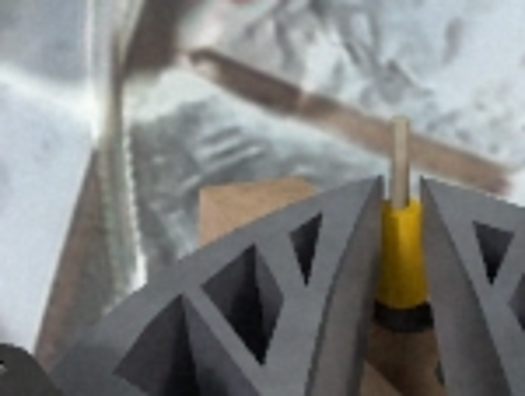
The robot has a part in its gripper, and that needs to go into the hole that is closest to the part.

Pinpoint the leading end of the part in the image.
(401, 293)
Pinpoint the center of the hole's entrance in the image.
(403, 312)
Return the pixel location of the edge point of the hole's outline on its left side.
(370, 307)
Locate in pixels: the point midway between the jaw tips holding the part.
(400, 248)
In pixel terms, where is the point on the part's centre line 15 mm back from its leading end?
(399, 202)
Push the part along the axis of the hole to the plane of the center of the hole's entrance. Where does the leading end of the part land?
(399, 310)
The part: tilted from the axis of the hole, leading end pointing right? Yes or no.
Yes
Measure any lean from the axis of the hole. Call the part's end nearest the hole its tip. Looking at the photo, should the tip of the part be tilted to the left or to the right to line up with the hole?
To the left.
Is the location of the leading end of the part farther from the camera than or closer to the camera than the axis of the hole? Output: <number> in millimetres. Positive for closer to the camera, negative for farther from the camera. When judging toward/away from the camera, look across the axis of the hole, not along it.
0
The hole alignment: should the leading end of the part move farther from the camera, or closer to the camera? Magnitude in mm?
0 mm
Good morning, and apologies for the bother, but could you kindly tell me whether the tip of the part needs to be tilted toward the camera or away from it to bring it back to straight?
Toward
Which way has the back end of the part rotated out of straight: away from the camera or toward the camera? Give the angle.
Toward the camera, 5°
